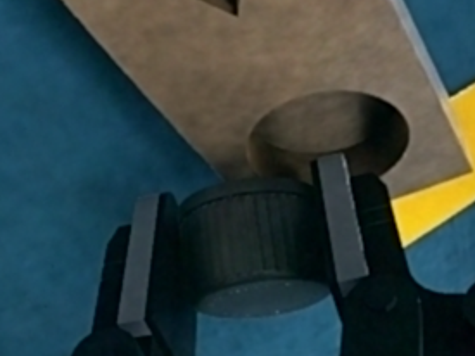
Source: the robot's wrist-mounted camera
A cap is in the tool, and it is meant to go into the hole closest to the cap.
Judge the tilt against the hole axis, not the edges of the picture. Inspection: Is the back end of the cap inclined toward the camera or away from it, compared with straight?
The back end is inclined 11° away from the camera.
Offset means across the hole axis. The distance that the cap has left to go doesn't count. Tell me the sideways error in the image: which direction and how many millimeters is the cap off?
Left, 17.9 mm
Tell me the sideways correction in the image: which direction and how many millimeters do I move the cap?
Right, 17.9 mm
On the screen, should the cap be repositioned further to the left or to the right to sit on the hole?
It should be repositioned further to the right.
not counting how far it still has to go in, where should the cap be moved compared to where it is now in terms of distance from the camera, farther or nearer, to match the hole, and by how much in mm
nearer, 1.2 mm
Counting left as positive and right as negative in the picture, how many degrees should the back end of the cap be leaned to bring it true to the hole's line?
2°
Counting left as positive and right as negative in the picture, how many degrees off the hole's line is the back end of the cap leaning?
-2°
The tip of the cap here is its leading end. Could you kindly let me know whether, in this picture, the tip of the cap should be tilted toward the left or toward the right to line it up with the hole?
The tip should be tilted toward the right.
